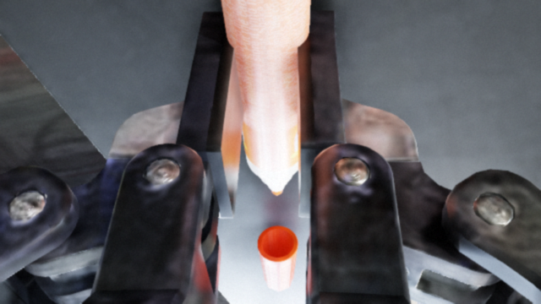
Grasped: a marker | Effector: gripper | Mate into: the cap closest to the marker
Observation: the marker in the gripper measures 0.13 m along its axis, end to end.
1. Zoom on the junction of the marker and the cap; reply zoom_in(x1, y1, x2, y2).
zoom_in(160, 110, 340, 290)
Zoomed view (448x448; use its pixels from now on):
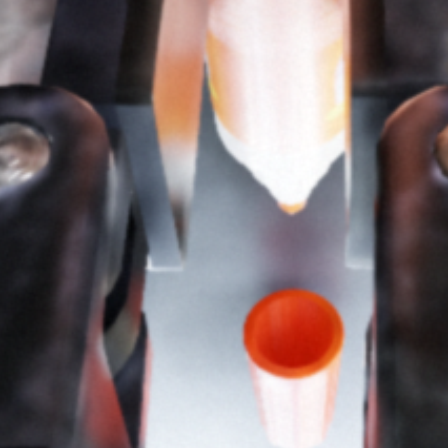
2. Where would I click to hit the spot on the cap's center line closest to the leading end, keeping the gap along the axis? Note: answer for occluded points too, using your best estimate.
[290, 239]
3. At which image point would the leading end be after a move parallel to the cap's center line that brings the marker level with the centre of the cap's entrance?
[295, 303]
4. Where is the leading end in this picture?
[292, 209]
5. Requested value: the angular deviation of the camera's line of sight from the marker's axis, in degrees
25°
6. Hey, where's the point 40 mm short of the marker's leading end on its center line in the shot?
[282, 42]
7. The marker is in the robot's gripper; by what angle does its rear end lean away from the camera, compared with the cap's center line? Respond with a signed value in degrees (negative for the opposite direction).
-10
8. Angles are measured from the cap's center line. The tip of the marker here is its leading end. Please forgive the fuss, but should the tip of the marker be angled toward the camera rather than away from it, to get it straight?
Yes
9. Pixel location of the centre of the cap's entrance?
[293, 331]
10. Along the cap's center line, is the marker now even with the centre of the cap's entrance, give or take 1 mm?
no
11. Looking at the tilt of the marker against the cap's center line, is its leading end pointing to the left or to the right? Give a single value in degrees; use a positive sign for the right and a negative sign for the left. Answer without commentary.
1
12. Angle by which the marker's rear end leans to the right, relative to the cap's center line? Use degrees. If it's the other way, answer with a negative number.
-1
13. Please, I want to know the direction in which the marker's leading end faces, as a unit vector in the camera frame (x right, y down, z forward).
[0.04, 0.50, 0.87]
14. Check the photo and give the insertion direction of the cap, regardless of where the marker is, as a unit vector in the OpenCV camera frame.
[0.03, 0.64, 0.76]
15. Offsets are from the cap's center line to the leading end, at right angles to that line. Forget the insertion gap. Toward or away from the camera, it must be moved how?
Toward the camera
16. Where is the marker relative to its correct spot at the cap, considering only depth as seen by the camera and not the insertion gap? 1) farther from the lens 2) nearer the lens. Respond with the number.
1
